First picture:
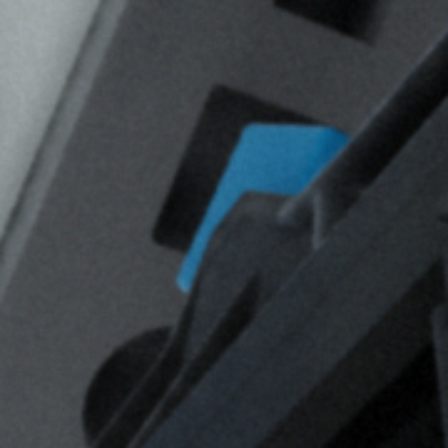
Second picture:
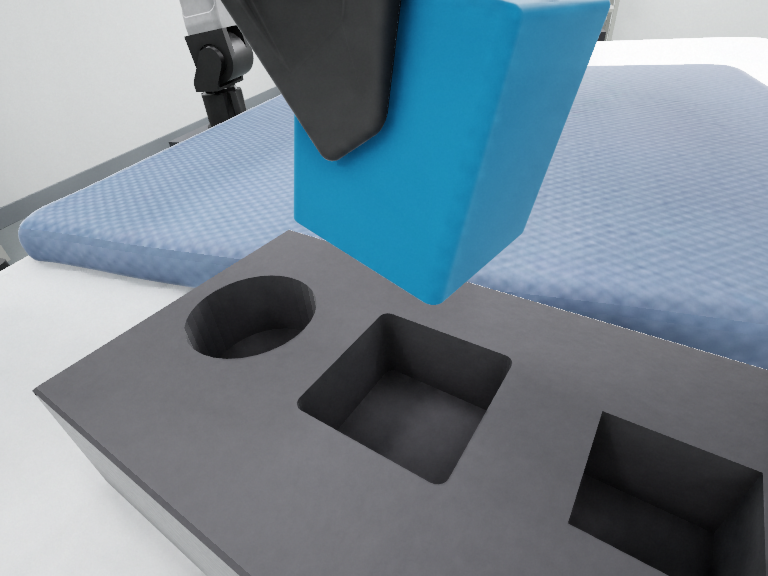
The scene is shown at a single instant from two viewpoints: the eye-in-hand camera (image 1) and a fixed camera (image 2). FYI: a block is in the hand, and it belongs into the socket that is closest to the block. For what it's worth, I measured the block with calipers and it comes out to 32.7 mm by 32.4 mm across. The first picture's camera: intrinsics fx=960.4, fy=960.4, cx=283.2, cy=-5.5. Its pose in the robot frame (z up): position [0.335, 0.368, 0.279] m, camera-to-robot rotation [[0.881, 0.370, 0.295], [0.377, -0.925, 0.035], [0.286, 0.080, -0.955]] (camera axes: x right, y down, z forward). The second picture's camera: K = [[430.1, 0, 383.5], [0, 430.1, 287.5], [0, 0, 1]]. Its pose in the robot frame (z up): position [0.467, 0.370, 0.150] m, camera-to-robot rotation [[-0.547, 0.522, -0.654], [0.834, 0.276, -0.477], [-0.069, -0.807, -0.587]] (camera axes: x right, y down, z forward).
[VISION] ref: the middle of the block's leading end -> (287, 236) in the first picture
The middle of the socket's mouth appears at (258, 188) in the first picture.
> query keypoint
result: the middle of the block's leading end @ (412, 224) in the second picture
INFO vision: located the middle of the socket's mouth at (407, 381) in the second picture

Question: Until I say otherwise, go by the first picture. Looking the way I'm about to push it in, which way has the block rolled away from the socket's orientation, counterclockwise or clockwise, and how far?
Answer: Clockwise, 6°.
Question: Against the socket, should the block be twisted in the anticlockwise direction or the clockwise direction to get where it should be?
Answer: anticlockwise
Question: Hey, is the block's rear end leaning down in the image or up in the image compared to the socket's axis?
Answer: up
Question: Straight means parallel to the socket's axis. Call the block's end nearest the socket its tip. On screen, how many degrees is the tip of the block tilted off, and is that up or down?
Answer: 12°, down
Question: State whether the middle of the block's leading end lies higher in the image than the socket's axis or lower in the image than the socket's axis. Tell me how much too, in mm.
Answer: higher, 1.8 mm
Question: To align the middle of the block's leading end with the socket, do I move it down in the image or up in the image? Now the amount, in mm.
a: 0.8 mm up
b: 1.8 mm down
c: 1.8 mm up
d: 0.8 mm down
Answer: b
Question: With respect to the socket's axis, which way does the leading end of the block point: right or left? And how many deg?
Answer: left, 3°
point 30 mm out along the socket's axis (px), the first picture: (297, 229)
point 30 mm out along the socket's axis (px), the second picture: (401, 275)
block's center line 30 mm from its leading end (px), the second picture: (448, 48)
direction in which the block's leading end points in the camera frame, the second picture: [-0.13, 0.74, 0.66]
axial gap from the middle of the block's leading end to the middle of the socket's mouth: 38.5 mm
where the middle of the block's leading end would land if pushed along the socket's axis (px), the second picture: (417, 367)
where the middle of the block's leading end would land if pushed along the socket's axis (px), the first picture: (237, 181)
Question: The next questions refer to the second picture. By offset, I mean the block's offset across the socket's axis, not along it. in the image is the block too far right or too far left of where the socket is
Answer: too far right
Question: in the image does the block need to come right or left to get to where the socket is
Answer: left
